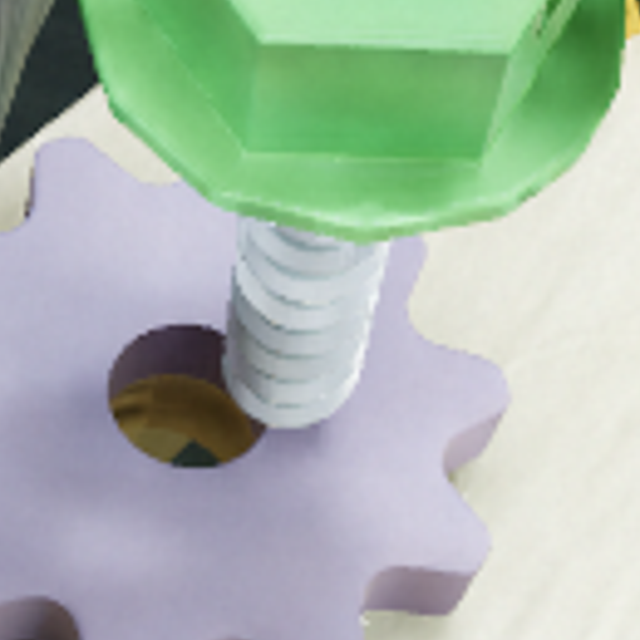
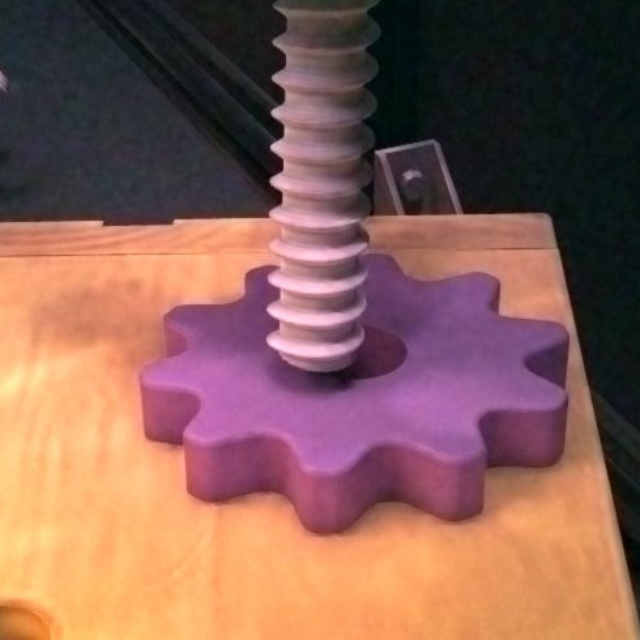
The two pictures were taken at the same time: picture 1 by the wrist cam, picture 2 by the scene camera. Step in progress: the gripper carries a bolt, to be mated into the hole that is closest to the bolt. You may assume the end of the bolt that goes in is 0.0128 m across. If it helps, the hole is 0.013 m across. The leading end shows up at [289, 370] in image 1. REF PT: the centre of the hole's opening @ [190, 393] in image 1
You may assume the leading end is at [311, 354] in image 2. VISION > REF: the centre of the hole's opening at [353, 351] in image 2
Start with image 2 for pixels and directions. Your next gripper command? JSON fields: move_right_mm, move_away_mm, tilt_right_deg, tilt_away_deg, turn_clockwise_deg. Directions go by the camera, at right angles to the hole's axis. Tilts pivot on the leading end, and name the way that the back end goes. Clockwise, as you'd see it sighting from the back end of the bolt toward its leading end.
{"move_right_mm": 5.2, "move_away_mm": 5.6, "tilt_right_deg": -3, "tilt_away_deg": -6, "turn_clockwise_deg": 0}
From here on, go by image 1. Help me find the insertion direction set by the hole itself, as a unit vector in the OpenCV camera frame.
[-0.23, 0.57, 0.79]
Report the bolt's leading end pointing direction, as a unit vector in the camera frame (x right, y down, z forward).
[-0.13, 0.53, 0.84]
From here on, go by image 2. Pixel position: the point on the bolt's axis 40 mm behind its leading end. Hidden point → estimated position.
[322, 23]
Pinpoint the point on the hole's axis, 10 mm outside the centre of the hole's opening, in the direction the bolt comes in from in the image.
[353, 280]
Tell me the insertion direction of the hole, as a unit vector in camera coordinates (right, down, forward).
[0.07, 0.82, 0.57]
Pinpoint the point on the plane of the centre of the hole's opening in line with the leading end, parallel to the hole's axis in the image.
[311, 375]
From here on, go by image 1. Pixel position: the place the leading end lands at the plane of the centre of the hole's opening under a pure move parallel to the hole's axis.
[283, 388]
